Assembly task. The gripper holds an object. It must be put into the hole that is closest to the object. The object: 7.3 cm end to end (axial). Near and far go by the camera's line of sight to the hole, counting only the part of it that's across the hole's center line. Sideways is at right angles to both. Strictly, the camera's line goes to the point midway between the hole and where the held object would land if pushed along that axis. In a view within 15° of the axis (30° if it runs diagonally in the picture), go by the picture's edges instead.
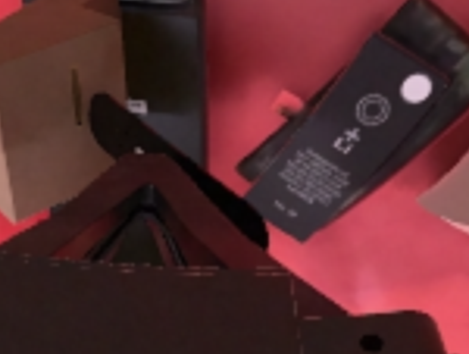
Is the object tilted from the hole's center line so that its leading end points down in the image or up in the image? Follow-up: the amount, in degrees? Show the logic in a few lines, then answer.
Leading end at (90, 108)
20 mm back along its center line: (129, 141)
If it were straight, that would be at (134, 131)
The difference has a component of 11.5 px down in the image
At about 3.67 px/mm, that's 11.5 / 3.67 = 3.1 mm
Its rear end leans asin(3.1 / 20) = 9° that way, so its leading end points up in the image
So: up, 9°
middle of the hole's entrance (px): (77, 97)
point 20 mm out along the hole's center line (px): (120, 120)
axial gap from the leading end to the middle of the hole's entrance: 3.5 mm
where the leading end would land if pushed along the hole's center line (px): (83, 104)
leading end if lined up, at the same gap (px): (84, 101)
